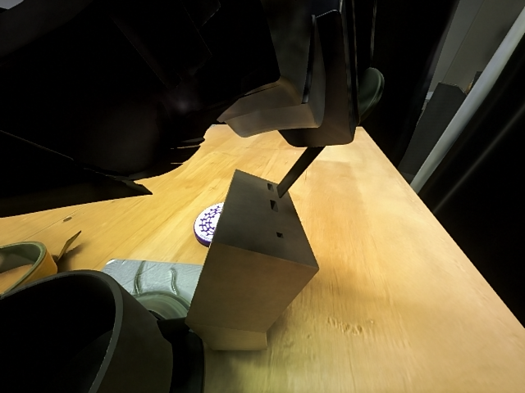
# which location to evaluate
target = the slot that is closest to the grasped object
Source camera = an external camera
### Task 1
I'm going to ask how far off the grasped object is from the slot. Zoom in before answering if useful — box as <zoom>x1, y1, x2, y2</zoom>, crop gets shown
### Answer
<zoom>210, 120, 330, 240</zoom>
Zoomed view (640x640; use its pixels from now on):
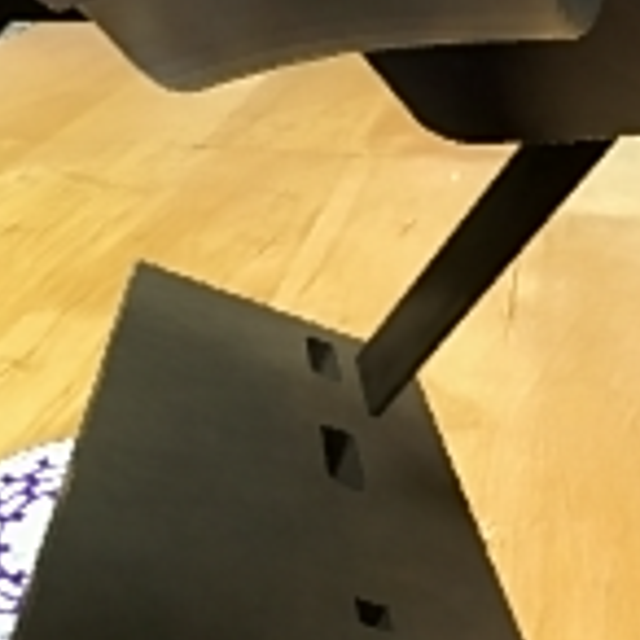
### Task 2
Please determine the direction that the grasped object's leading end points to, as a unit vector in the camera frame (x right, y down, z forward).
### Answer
[-0.47, 0.65, 0.59]
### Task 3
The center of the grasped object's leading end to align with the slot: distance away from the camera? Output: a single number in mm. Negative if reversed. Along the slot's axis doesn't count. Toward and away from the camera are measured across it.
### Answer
0.4
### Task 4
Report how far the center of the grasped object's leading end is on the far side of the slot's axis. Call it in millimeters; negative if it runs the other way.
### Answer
-0.4
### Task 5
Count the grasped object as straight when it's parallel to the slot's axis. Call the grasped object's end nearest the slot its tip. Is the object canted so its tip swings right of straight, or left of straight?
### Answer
Left
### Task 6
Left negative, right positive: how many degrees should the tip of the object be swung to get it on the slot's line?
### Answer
10°
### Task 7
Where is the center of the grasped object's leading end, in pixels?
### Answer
(362, 389)
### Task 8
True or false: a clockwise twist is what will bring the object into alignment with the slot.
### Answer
True
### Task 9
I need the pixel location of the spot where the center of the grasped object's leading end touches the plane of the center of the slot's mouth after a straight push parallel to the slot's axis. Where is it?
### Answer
(331, 452)
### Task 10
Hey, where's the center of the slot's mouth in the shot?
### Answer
(342, 456)
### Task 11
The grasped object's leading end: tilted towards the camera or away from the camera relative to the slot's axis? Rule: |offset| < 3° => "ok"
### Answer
Away
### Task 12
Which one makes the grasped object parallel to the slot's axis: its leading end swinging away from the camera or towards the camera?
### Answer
Towards
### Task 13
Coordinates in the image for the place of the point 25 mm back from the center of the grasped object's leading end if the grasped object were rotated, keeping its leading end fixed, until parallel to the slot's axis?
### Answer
(494, 128)
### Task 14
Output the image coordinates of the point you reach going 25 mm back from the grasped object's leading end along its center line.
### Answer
(539, 166)
